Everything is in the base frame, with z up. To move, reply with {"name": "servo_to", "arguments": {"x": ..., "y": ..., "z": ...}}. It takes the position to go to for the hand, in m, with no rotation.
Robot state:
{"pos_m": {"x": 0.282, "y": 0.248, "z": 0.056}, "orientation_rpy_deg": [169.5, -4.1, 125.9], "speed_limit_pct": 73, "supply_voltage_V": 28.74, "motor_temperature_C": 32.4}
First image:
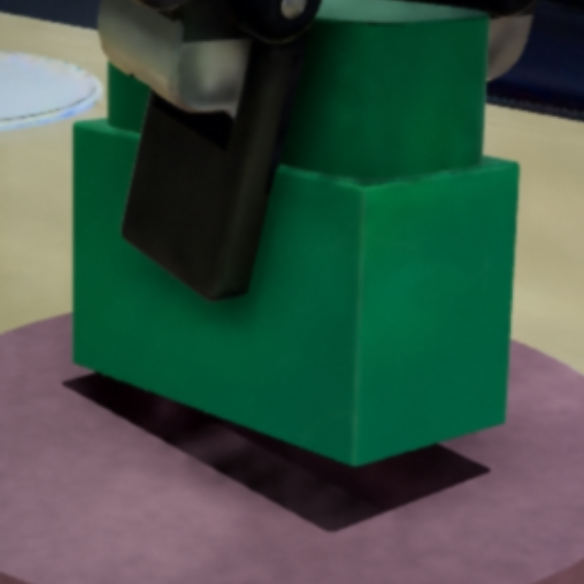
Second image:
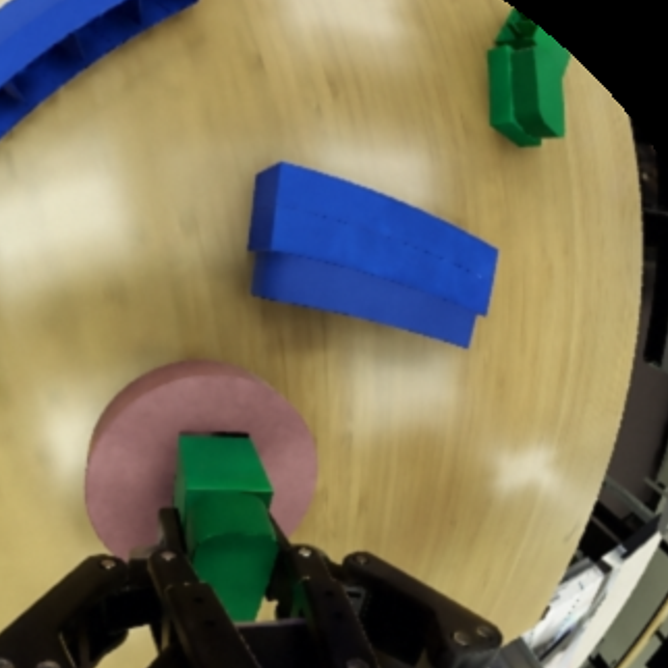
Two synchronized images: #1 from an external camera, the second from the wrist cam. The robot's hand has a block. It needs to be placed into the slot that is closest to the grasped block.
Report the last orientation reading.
[169.5, -4.1, 125.9]
